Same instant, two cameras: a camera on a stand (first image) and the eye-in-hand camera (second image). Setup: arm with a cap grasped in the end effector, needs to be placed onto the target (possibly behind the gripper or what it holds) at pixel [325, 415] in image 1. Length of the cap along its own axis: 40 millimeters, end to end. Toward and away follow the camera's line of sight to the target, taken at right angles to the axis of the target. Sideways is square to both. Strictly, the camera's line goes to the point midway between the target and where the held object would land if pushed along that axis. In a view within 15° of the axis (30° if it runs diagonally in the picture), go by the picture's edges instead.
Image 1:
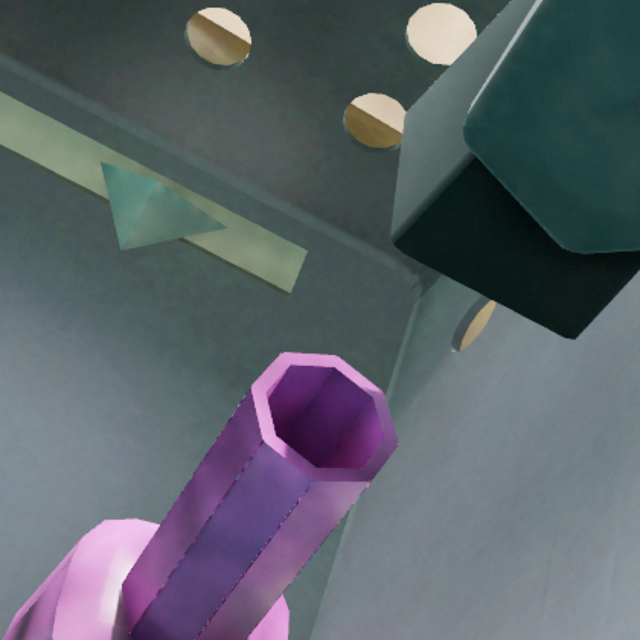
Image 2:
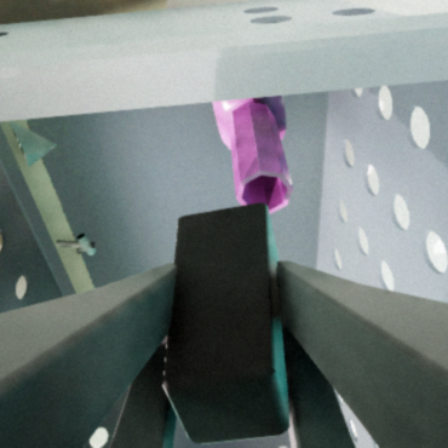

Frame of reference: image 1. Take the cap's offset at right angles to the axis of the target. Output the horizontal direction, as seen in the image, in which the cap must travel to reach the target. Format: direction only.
left
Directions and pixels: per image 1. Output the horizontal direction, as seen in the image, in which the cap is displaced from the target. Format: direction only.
right
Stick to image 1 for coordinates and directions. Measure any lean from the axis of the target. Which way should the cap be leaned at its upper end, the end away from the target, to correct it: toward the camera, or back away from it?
Toward the camera
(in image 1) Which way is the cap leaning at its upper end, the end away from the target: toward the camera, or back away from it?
Back away from it
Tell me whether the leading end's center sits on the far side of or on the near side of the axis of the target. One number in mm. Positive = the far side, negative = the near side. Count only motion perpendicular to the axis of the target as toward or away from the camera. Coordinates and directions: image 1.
10
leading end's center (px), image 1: (489, 221)
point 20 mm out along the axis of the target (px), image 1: (419, 286)
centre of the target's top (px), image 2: (264, 193)
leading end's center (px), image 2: (230, 245)
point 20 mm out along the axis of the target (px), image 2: (274, 247)
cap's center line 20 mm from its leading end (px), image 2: (229, 313)
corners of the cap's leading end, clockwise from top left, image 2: (175, 217), (267, 201), (281, 271), (198, 284)
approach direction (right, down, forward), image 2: [-0.05, -0.64, 0.77]
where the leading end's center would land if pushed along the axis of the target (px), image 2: (226, 185)
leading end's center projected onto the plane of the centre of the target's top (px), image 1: (385, 362)
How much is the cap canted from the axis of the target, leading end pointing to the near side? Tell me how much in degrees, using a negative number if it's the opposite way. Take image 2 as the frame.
-6.5
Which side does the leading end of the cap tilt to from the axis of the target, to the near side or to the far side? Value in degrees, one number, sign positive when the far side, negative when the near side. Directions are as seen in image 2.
6.5
